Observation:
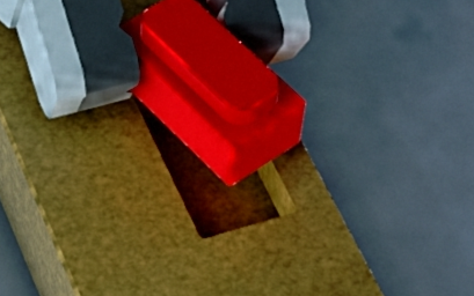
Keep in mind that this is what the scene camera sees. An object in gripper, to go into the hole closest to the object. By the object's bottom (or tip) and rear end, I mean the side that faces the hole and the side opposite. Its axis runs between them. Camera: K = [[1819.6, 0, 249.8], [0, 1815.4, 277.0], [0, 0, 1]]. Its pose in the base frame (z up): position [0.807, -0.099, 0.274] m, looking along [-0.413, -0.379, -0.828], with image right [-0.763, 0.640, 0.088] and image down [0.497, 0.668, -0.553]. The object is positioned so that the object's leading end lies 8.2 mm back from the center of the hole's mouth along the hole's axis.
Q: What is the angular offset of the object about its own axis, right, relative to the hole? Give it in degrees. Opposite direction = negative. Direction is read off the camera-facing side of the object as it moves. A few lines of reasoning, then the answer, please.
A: Across its bottom, its midline runs from (167, 127) to (240, 83)
Matched to the hole, that would run from (160, 116) to (248, 93)
So it's rolled about 19° right
Answer: 19
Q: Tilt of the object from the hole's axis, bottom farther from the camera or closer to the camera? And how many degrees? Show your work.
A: Bottom at (204, 105)
10 mm back along its center line: (208, 66)
If it were straight, that would be at (208, 66)
The difference has a component of 0.4 px farther from the camera
At about 4.64 px/mm, that's 0.4 / 4.64 = 0.1 mm
Its rear end leans asin(0.1 / 10) = 1° that way, so its bottom points closer to the camera
Answer: 1° closer
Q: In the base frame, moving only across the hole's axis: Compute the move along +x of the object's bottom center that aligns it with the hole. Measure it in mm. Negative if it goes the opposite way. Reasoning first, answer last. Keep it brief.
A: Move right ≈ 2.3 mm, along [-0.72, 0.70, 0.00]
Move farther from the camera ≈ -3.2 mm, along [-0.70, -0.72, 0.00]
x: 2.3 × -0.72 + -3.2 × -0.7 = 0.6 mm
Answer: 0.6
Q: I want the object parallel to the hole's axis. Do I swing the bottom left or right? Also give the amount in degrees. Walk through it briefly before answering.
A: Bottom at (204, 105)
10 mm back along its center line: (208, 66)
If it were straight, that would be at (208, 66)
The difference has a component of 0.2 px left
At about 6.08 px/mm, that's 0.2 / 6.08 = 0.0 mm
Its rear end leans asin(0.0 / 10) = 0° that way
Answer: 0°
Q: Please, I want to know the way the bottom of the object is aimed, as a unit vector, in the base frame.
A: [0.00, 0.01, -1.00]
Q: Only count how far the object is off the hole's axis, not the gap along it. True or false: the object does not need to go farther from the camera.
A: True
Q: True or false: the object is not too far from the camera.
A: False
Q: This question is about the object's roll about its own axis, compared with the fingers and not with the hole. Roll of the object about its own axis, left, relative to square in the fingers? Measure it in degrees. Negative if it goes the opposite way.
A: -20
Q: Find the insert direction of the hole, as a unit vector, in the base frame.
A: [0.00, 0.00, -1.00]
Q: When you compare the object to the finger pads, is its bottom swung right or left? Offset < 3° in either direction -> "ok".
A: ok
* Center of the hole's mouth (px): (212, 151)
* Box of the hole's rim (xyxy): [131, 68, 297, 239]
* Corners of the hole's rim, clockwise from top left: (131, 92), (224, 68), (297, 211), (201, 239)
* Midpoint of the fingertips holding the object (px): (181, 85)
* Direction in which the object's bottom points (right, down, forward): [-0.08, 0.56, 0.82]
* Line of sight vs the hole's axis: 38°
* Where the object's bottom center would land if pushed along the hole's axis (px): (201, 135)
